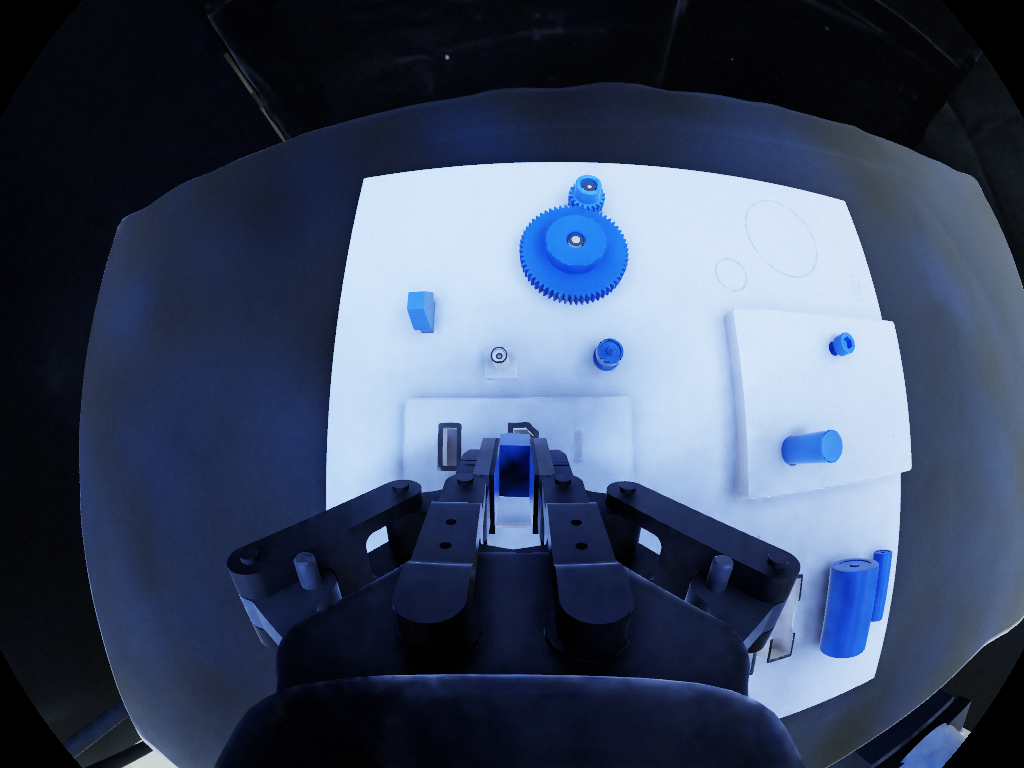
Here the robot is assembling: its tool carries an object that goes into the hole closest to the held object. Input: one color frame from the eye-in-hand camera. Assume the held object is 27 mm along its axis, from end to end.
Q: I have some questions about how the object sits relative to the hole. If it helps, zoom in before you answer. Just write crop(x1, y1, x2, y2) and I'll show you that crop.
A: crop(460, 410, 560, 510)
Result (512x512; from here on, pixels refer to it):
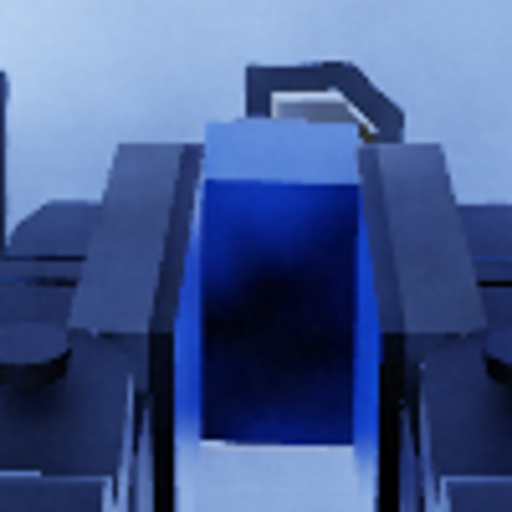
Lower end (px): [277, 209]
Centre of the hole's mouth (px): [321, 186]
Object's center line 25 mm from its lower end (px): [278, 307]
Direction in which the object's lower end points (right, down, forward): [0.00, -0.13, 0.99]
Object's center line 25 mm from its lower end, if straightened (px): [258, 201]
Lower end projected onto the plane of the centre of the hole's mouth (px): [288, 214]

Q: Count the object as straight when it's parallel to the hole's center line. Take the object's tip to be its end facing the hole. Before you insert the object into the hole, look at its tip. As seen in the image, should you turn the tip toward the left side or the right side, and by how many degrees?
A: The right side, 3 degrees

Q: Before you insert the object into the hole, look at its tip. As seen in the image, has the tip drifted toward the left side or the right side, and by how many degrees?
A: The left side, 3 degrees

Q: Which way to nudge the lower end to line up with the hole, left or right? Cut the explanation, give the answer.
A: Right

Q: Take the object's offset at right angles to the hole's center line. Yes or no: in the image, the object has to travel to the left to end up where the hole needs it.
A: No

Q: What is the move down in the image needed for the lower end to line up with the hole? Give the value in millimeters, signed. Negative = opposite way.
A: -2.7

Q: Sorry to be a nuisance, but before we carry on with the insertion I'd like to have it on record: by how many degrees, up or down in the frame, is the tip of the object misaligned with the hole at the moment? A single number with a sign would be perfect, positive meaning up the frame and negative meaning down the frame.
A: +19°

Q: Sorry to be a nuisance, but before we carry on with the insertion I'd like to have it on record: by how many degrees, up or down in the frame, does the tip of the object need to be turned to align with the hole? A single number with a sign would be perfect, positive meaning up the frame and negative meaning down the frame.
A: -19°
